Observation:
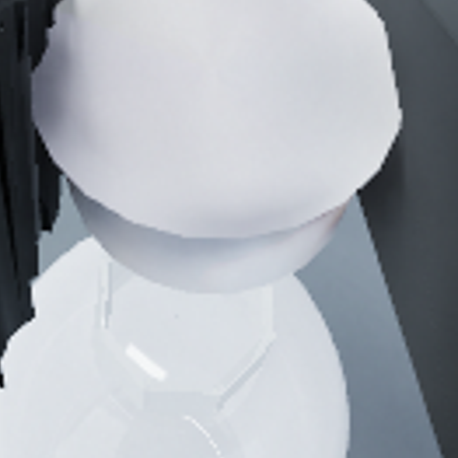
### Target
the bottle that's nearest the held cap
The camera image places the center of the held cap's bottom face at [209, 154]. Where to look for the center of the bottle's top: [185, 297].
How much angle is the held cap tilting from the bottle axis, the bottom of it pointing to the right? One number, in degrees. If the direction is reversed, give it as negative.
3

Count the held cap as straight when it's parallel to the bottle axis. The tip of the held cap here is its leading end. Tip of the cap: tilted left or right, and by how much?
Right by 3°

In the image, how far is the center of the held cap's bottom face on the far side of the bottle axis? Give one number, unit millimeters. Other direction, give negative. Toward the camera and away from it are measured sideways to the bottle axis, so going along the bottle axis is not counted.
5.5

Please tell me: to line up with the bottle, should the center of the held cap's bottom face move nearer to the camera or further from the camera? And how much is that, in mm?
nearer, 5.5 mm
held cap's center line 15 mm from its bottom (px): [213, 74]
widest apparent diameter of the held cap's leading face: 286 px
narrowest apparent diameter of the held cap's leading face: 248 px
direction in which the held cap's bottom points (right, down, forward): [0.02, 0.62, 0.79]
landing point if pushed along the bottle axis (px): [190, 260]
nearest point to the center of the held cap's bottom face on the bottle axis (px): [202, 198]
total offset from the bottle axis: 5.5 mm
